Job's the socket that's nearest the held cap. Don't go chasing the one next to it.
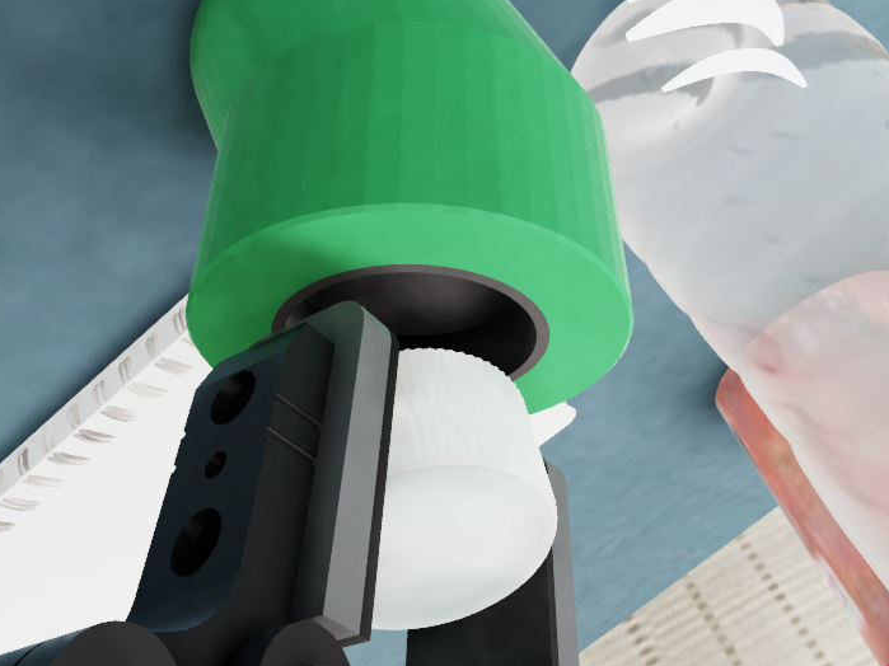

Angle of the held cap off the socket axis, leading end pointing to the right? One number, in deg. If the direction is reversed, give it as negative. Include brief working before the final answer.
Leading end at [406, 437]
10 mm back along its center line: [417, 500]
If it were straight, that would be at [404, 513]
The difference has a component of 13.3 px to the right
At about 8.01 px/mm, that's 13.3 / 8.01 = 1.7 mm
Its rear end leans asin(1.7 / 10) = 10° that way, so its leading end points to the left
Final answer: -10
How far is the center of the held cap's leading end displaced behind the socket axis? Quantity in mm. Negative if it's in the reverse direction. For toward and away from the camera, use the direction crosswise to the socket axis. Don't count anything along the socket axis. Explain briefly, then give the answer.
Leading end at [406, 437], socket at [411, 341]
Gap along the axis ≈ 12.5 mm
Pushed straight in, it lands at [408, 353]
Its miss has a component of 12.1 px away from the viewer
Scale that way ≈ 3.49 px/mm
Offset = 12.1 / 3.49 = 3.5 mm
Final answer: 3.5
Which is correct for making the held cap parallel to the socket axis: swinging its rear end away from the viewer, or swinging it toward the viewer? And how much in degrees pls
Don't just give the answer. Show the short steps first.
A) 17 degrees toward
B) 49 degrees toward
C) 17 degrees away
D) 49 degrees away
If it were straight, the held cap would be seen about 67° from end-on
It's seen about 50° from end-on
Its rear end leans 67 - 50 = 17° toward the viewer, so its leading end points away from the viewer
Final answer: C
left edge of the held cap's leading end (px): [280, 452]
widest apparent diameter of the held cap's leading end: 249 px
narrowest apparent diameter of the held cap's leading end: 165 px
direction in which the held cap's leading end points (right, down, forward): [-0.19, -0.55, 0.81]
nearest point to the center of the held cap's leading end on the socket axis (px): [409, 426]
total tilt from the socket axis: 20 degrees
